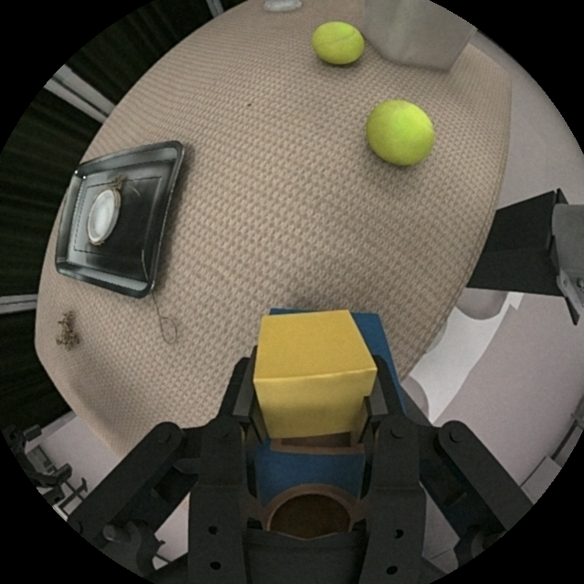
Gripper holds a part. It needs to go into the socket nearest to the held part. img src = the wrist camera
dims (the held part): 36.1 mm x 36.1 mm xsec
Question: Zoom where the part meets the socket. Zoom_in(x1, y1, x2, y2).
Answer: zoom_in(180, 320, 390, 530)
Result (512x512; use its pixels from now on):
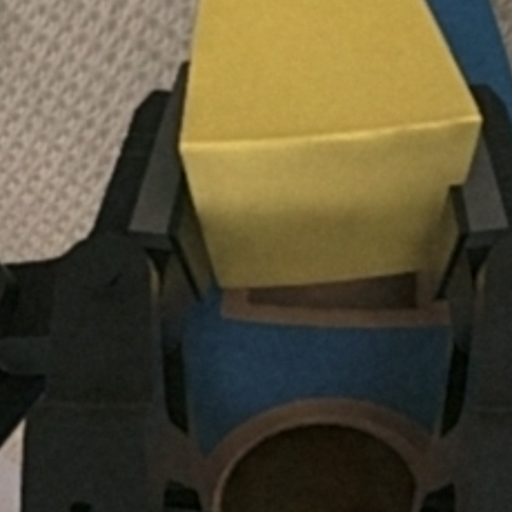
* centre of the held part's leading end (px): (320, 198)
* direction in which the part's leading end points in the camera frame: [0.06, 0.90, 0.43]
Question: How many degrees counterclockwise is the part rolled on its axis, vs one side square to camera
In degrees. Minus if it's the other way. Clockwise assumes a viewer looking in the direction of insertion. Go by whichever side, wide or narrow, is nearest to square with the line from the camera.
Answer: 6
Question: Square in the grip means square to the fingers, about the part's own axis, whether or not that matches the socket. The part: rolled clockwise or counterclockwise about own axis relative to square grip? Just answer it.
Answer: counterclockwise
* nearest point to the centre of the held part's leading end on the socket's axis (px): (350, 193)
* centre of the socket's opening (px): (342, 227)
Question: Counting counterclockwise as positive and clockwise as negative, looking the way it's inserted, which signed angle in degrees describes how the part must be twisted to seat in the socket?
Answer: -8°
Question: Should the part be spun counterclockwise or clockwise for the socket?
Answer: Clockwise
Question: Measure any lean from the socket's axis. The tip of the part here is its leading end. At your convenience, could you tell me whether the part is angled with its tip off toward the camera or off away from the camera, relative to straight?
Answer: Toward
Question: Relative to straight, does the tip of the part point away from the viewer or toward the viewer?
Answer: toward
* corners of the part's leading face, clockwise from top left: (223, 135), (397, 121), (440, 268), (218, 289)
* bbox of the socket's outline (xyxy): [241, 149, 435, 309]
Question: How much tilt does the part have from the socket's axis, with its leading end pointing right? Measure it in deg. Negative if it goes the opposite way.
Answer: 5
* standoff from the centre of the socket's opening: 15 mm
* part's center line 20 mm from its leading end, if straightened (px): (329, 138)
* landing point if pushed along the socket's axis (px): (315, 232)
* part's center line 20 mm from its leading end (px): (320, 124)
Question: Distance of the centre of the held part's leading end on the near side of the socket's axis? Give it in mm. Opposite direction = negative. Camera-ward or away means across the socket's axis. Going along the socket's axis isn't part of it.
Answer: 2
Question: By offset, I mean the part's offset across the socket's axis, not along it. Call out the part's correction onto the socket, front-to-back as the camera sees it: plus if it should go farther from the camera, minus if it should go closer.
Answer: +2 mm
